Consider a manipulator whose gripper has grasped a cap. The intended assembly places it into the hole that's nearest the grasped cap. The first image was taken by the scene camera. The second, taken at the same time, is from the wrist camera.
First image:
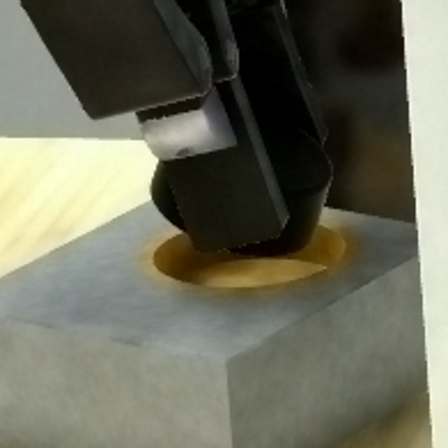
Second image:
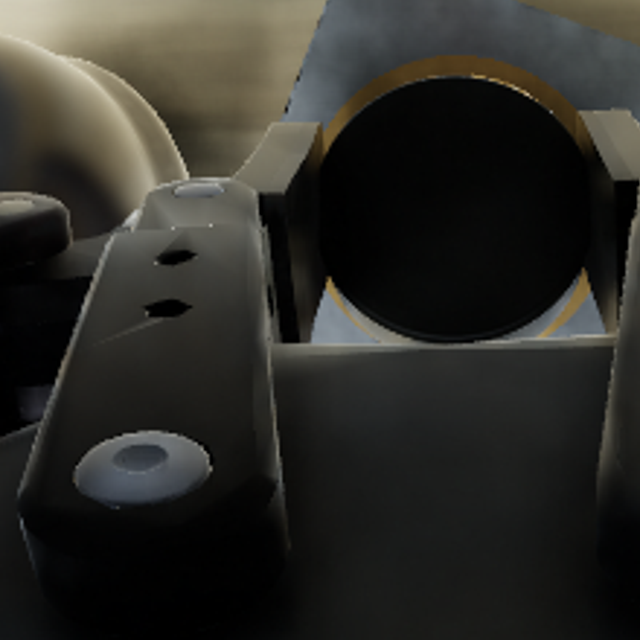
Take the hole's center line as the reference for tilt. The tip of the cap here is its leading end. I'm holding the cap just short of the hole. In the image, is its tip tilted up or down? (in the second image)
Down
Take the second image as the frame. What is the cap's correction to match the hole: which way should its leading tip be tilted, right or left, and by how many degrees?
Right, 4.1 degrees
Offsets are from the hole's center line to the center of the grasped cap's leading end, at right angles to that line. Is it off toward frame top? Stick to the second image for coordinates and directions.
No
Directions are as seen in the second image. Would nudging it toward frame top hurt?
No
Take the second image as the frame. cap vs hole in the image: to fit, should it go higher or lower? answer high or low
high
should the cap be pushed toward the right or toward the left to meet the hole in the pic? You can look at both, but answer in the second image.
toward the left
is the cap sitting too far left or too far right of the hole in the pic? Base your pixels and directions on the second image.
too far right
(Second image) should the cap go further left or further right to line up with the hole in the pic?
further left
